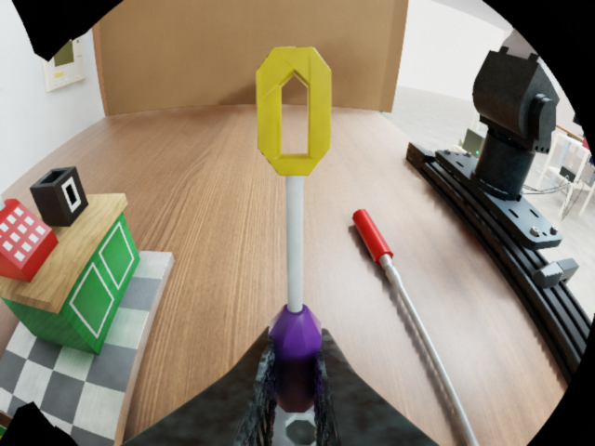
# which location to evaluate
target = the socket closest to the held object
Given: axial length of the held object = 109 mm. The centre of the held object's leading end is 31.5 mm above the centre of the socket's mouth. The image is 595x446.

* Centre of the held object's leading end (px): (295, 398)
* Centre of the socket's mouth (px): (303, 429)
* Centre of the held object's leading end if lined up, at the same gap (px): (309, 414)
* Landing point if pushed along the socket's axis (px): (292, 416)
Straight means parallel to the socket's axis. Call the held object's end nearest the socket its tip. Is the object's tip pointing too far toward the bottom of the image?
Yes
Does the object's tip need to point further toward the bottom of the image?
No
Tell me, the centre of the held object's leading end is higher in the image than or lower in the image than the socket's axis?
Higher
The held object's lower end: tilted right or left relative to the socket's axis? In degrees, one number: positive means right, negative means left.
+2.9
